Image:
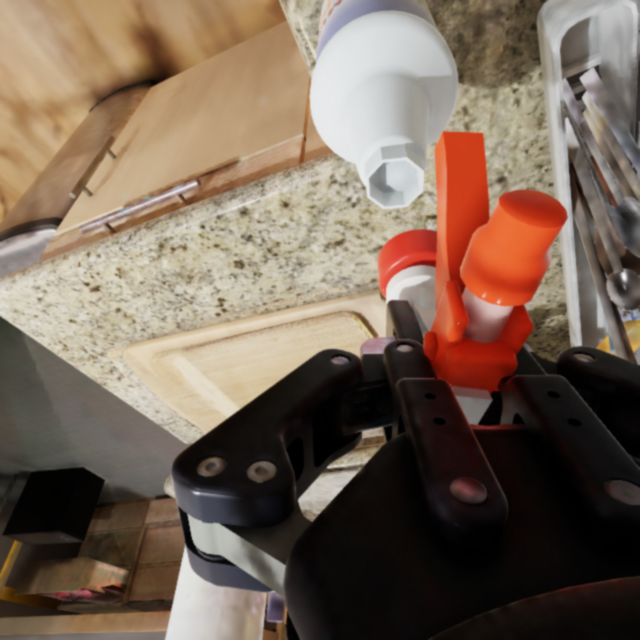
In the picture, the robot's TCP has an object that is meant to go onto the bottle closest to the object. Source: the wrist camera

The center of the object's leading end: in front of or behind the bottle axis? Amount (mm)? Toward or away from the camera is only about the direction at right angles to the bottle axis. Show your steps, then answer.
Leading end at [415, 260], bottle at [394, 184]
Gap along the axis ≈ 33.1 mm
Pushed straight on, it lands at [408, 213]
Its miss has a component of 31.3 px away from the viewer
Scale that way ≈ 1.8 px/mm
Offset = 31.3 / 1.8 = 17.4 mm
So: behind, 17.4 mm
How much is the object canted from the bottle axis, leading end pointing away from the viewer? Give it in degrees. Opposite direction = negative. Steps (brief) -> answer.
If it were straight, the object would be seen about 43° from end-on
It's seen about 42° from end-on
Its back end leans 43 - 42 = 1° toward the viewer, so its leading end points away from the viewer
So: 1
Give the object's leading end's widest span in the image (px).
79 px
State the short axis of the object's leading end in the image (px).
57 px
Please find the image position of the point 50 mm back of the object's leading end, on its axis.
[431, 353]
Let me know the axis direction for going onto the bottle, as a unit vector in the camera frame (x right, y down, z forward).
[0.03, -0.76, 0.65]
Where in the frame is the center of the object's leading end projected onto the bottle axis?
[401, 230]
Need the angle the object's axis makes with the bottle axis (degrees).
1°
